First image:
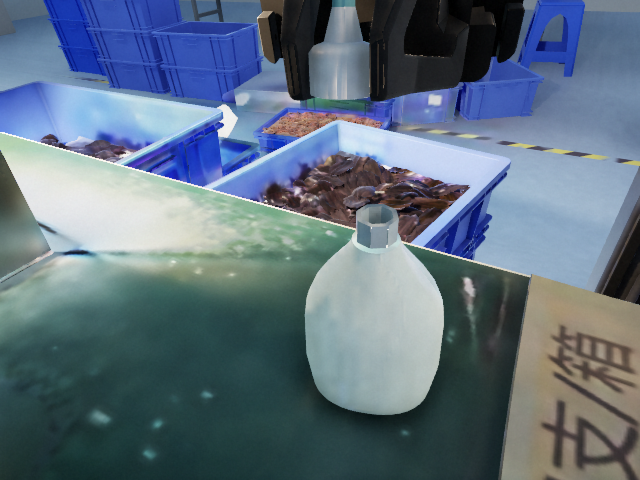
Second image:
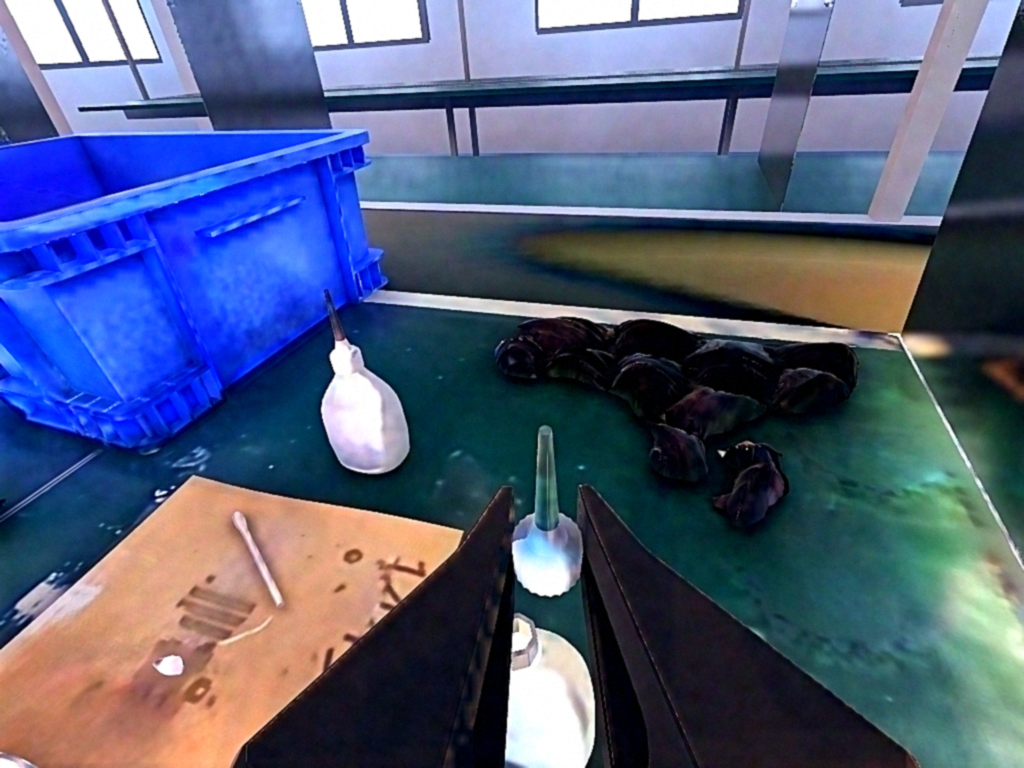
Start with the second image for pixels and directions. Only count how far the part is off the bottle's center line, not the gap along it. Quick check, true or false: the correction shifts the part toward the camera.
False
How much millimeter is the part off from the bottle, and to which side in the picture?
9.4 mm to the right
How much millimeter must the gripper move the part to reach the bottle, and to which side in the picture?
9.4 mm to the left
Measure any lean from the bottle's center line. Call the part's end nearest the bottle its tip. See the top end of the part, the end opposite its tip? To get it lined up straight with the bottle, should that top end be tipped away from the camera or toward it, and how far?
Away from the camera, 8 degrees.
